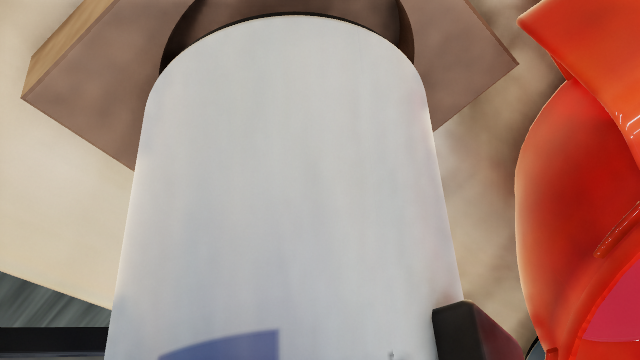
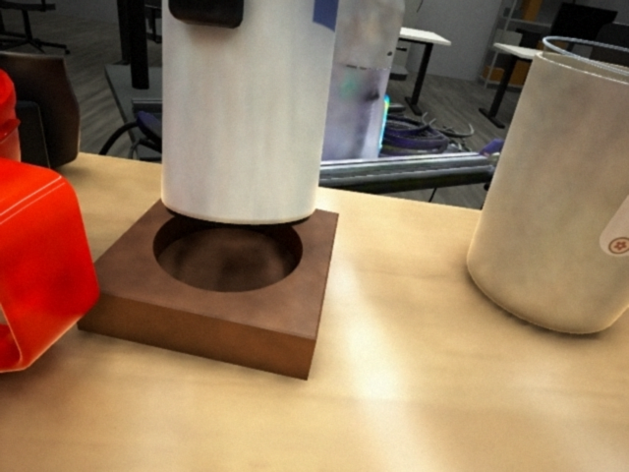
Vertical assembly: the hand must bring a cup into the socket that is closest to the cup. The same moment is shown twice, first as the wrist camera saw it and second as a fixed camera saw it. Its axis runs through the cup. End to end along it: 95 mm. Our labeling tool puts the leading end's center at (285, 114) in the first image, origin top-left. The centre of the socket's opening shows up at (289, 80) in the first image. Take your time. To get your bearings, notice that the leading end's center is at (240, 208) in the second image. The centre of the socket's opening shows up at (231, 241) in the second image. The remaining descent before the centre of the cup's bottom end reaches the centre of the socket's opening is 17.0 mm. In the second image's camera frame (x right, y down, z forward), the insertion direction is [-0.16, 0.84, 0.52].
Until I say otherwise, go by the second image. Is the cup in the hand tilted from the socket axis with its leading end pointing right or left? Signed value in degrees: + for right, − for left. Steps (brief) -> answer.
Leading end at (240, 208)
50 mm back along its center line: (247, 89)
If it were straight, that would be at (250, 94)
The difference has a component of 2.8 px left
At about 2.58 px/mm, that's 2.8 / 2.58 = 1.1 mm
Its rear end leans asin(1.1 / 50) = 1° that way, so its leading end points right
So: +1
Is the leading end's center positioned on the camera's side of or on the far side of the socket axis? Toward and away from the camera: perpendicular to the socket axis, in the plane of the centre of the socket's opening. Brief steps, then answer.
The second image: leading end at (240, 208), socket at (231, 241)
The first image: leading end at (285, 114), socket at (289, 80)
Let g be the gap along the axis, d the offset away from the second image's camera, and s the offset to the right in the second image
s ≈ 3.2 mm
In the second image it looks 15.0 mm out along the axis: 0.83 g + 0.56 d - 0.01 s = 15.0
In the first image it looks -3.4 mm across the axis (right is positive): -0.74 d - 0.67 s = -3.4
Solving: g = 17.0 mm, d = 1.7 mm
So: far side
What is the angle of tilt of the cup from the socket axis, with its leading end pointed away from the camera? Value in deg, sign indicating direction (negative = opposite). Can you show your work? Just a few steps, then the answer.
If it were straight, the cup would be seen about 61° from end-on
It's seen about 77° from end-on
Its rear end leans 77 - 61 = 16° away from the camera, so its leading end points towards the camera
So: -16
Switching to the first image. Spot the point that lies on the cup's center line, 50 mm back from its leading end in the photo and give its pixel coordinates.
(289, 295)
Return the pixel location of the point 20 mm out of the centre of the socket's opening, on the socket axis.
(302, 121)
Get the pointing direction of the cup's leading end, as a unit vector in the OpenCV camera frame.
[-0.05, -0.79, 0.61]
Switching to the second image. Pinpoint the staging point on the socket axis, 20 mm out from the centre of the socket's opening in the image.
(233, 203)
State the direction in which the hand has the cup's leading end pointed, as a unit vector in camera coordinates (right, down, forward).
[-0.10, 0.96, 0.28]
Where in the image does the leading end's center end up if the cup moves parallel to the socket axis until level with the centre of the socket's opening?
(238, 240)
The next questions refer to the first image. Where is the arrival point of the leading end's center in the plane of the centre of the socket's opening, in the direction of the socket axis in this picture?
(276, 80)
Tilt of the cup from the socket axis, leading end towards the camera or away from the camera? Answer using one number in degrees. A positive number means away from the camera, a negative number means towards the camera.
-12
